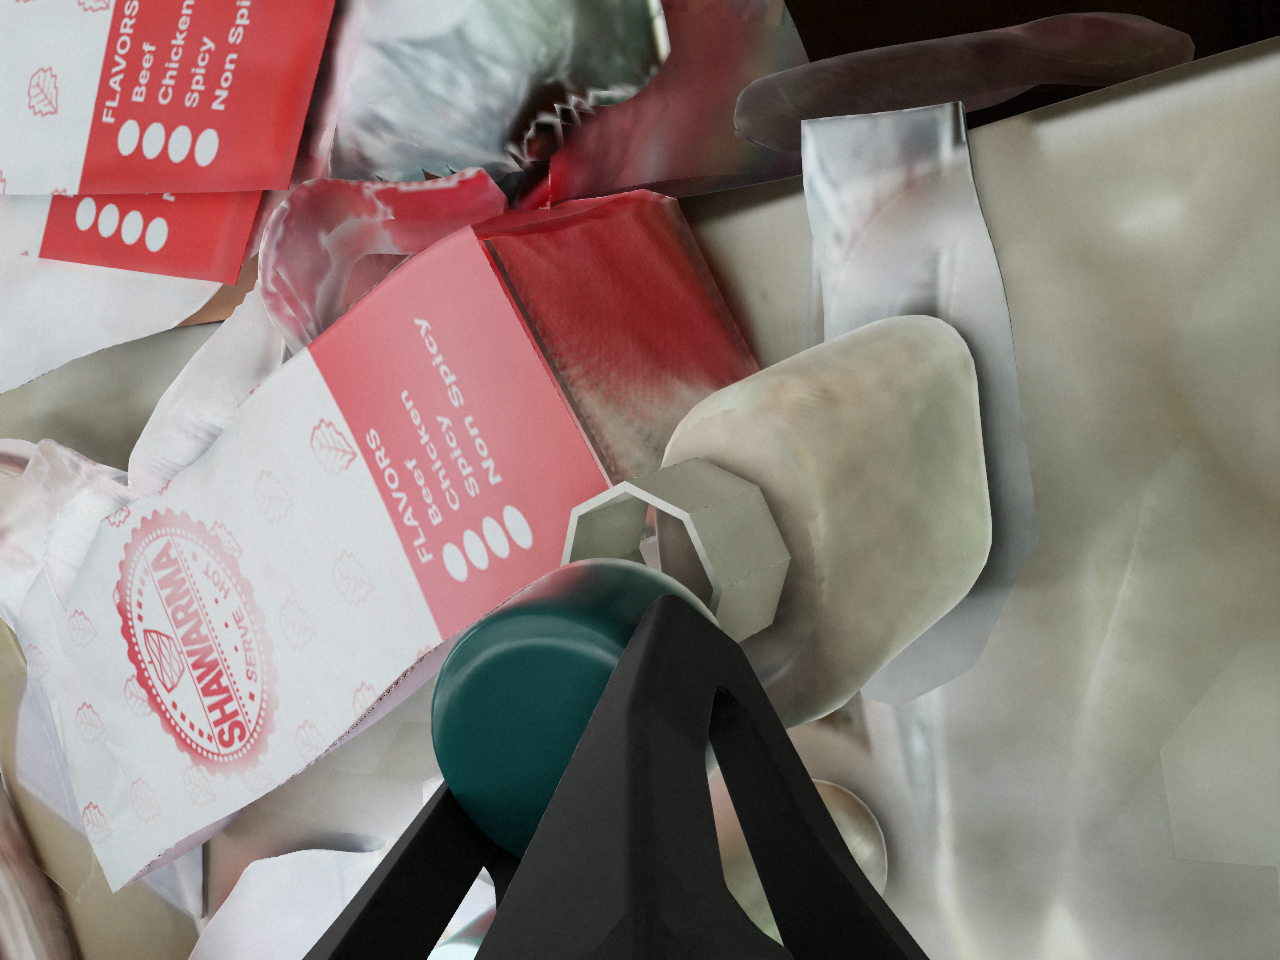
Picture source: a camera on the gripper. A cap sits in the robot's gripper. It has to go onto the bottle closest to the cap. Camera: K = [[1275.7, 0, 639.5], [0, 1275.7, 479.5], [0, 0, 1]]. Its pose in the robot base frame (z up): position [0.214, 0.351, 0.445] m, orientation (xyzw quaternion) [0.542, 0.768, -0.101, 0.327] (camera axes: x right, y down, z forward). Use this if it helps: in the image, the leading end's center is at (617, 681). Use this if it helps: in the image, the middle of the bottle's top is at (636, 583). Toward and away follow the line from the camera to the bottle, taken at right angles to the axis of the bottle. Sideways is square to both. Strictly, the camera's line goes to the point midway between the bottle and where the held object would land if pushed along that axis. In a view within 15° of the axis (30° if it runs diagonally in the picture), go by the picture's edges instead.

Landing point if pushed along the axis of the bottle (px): (665, 657)
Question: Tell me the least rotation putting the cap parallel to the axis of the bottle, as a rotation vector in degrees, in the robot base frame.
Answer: [17, 5, 0]
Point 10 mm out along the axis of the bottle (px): (592, 602)
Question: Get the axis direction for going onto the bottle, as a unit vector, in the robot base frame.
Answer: [0.00, 0.00, -1.00]
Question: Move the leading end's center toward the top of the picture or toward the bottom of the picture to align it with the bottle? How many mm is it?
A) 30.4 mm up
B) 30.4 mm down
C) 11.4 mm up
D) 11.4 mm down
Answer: C
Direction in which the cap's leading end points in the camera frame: [0.34, -0.22, 0.91]
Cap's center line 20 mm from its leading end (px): (559, 741)
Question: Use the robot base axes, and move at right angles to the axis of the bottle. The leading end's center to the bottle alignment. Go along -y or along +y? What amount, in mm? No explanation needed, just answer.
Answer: -y, 7.7 mm
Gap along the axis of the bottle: 11.1 mm
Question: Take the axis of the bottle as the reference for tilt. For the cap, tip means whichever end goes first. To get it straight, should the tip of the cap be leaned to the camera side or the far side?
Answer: Lean it 16° to the camera side.
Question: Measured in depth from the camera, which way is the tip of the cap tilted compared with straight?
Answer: Away from the camera
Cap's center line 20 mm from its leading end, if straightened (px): (518, 732)
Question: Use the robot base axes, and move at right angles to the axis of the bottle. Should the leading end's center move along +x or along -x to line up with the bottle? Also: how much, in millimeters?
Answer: -x, 8.5 mm
